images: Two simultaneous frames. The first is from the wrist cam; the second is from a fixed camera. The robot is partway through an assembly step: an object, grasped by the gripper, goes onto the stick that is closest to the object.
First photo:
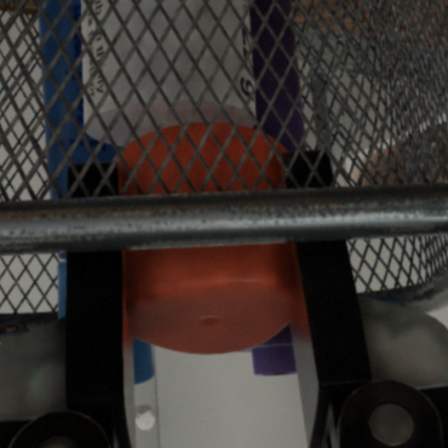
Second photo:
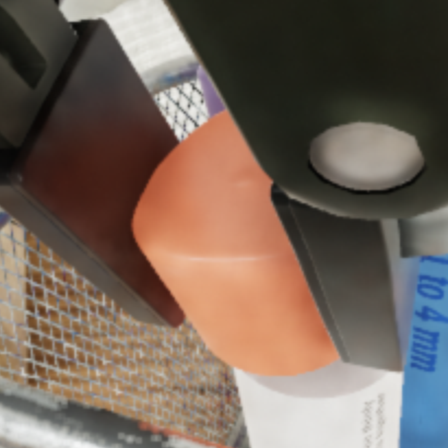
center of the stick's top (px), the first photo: (170, 127)
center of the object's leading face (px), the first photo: (200, 172)
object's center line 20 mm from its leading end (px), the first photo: (208, 292)
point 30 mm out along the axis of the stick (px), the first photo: (179, 323)
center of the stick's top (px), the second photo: (312, 328)
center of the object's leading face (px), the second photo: (281, 289)
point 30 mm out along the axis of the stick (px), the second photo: (297, 152)
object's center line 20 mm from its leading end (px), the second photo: (250, 201)
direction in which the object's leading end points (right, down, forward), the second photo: [0.33, 0.58, 0.75]
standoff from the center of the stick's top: 7 mm
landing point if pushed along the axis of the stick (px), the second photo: (285, 324)
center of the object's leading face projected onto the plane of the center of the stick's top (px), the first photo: (198, 125)
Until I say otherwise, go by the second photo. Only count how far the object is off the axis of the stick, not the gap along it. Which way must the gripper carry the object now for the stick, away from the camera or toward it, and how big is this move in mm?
Toward the camera, 1 mm.
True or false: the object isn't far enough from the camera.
False
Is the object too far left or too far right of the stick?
left
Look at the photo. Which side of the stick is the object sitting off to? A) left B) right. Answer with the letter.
A
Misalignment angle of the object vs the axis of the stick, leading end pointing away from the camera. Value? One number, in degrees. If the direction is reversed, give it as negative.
15.7
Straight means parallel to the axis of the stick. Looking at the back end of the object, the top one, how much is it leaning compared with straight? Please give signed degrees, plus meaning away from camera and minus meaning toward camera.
-15.7°
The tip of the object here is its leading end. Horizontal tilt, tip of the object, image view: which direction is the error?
Right
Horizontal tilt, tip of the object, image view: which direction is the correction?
Left
